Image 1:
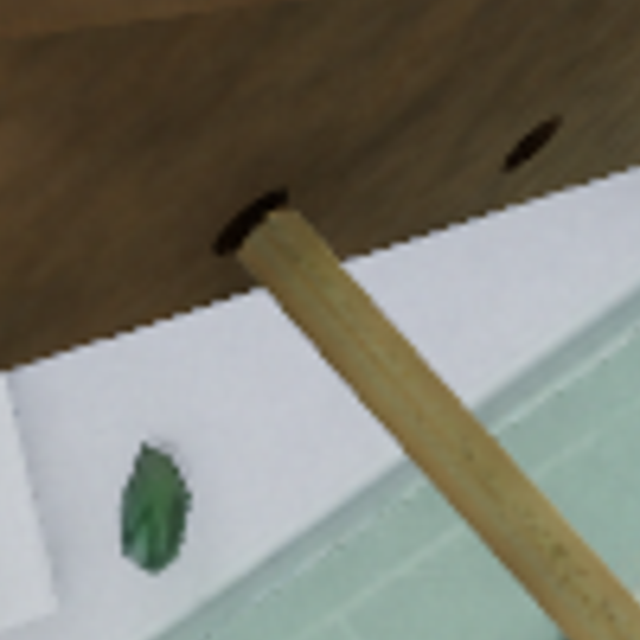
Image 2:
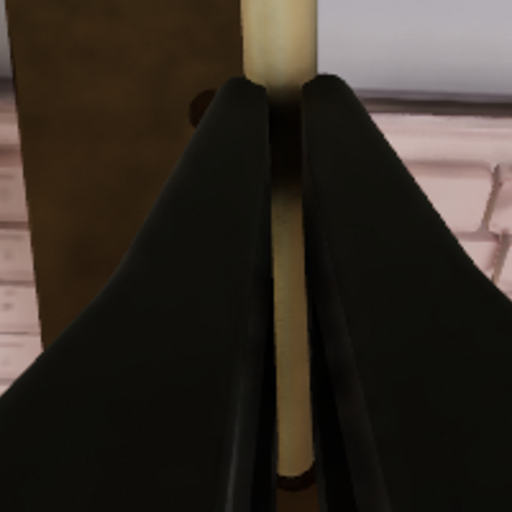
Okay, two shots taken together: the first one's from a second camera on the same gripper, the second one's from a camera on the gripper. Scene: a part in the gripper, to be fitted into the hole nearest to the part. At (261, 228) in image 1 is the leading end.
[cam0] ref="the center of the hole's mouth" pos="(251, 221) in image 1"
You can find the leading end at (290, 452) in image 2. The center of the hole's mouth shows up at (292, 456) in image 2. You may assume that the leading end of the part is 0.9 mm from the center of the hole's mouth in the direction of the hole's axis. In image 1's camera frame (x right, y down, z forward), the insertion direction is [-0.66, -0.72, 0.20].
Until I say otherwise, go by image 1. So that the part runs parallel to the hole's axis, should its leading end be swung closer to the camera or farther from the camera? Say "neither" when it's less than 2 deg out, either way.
neither

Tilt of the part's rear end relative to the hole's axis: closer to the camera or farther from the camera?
farther

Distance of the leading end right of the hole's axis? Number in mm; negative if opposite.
0.3
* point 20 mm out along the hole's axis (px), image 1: (431, 431)
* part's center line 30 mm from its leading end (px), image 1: (539, 547)
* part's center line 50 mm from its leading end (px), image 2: (283, 186)
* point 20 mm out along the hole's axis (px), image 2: (289, 371)
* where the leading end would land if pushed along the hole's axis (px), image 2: (290, 455)
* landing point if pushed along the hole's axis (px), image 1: (254, 219)
